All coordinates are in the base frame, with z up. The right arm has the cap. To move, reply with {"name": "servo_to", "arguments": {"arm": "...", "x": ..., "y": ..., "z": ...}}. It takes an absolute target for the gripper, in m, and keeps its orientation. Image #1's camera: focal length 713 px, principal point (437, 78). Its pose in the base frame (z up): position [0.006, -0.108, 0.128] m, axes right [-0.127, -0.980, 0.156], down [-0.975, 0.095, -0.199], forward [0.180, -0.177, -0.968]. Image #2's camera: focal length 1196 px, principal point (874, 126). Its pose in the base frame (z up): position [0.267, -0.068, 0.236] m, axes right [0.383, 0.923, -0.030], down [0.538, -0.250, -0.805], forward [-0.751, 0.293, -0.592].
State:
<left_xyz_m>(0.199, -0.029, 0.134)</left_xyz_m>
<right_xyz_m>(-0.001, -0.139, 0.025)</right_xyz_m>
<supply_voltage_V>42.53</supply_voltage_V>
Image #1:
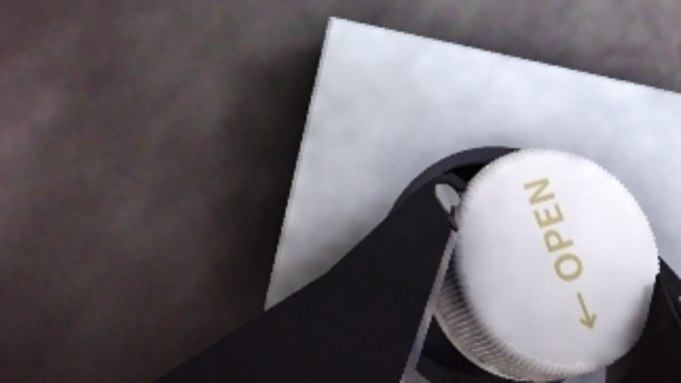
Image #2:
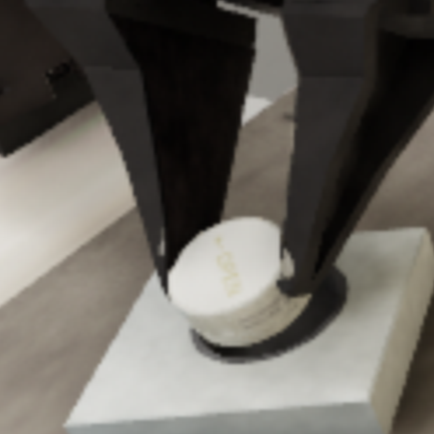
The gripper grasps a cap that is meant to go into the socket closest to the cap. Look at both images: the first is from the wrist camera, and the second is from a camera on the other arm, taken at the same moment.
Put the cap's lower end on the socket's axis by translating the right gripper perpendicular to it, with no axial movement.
{"name": "servo_to", "arguments": {"arm": "right", "x": -0.001, "y": -0.137, "z": 0.025}}
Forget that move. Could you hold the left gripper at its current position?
{"name": "servo_to", "arguments": {"arm": "left", "x": 0.199, "y": -0.029, "z": 0.134}}
